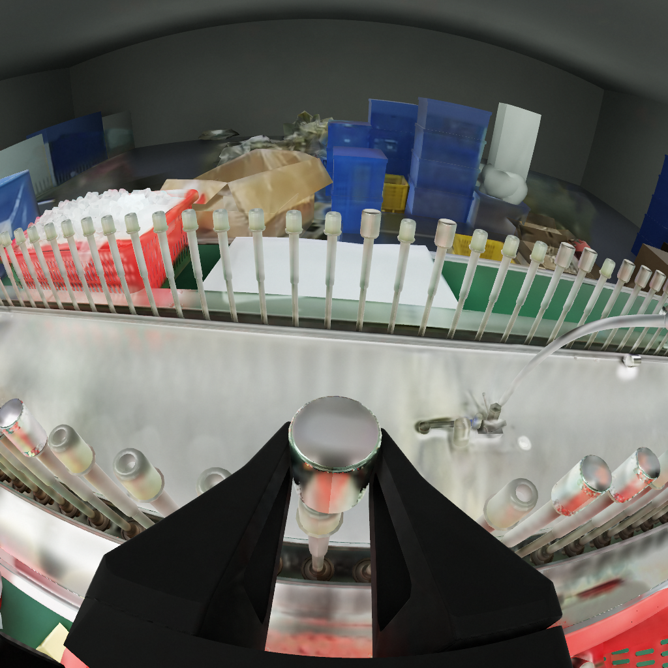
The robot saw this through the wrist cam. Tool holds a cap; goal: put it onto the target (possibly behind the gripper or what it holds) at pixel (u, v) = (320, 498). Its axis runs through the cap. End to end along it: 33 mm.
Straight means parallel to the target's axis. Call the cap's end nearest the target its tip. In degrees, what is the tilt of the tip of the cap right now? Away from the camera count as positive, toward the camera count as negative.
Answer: -2°
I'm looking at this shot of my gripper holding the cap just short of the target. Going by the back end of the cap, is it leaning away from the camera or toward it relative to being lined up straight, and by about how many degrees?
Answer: Away from the camera, 2°
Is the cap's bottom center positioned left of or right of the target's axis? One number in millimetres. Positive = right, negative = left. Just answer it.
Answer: 3.4
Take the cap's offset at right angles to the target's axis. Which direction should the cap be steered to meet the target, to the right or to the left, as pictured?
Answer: It should be steered to the left.
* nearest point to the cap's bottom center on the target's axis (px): [322, 463]
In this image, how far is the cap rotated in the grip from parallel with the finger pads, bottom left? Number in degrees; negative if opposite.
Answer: 0
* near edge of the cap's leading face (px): [328, 513]
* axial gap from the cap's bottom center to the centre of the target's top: 36.5 mm
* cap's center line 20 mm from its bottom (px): [333, 451]
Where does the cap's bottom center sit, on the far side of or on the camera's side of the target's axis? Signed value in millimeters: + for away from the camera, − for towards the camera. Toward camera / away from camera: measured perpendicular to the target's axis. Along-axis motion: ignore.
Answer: -6.0
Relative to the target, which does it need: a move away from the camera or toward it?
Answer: away
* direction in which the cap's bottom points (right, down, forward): [-0.05, 0.76, 0.64]
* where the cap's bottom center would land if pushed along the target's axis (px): [327, 511]
